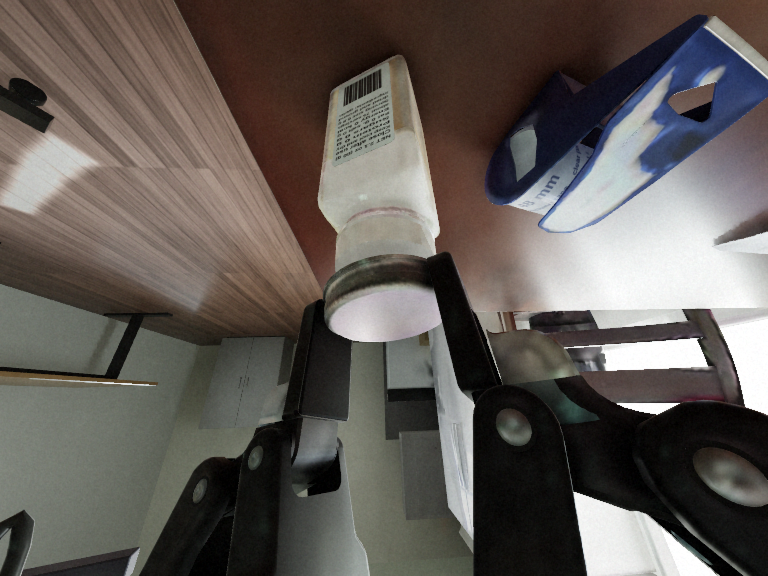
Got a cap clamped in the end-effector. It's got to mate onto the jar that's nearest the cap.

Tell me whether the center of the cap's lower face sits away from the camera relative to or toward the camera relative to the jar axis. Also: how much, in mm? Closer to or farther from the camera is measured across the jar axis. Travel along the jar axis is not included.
0 mm

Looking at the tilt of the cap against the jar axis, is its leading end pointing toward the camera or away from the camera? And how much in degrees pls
away, 7 deg

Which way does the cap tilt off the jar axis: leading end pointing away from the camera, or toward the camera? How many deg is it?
away, 7 deg

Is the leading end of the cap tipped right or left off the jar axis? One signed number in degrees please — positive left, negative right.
4

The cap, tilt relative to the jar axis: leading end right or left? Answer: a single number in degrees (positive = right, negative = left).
-4

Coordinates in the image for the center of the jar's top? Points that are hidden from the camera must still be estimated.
x=385, y=270

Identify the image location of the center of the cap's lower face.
x=386, y=293

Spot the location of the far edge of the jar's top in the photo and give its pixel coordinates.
x=386, y=291

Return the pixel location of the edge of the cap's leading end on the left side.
x=324, y=300

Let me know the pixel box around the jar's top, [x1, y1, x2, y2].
[335, 239, 436, 291]

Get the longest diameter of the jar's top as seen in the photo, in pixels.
102 px

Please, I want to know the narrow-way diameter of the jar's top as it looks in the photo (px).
52 px

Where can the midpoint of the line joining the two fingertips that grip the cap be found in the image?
x=381, y=289

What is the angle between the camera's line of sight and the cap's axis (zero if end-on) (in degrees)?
60 deg

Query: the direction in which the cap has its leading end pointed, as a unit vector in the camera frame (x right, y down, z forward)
[-0.10, -0.84, 0.53]

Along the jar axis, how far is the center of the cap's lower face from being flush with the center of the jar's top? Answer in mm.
10 mm

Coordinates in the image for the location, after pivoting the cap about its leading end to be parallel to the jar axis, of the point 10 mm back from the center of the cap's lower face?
x=387, y=320

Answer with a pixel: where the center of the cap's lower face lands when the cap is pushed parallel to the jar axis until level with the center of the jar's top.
x=385, y=269
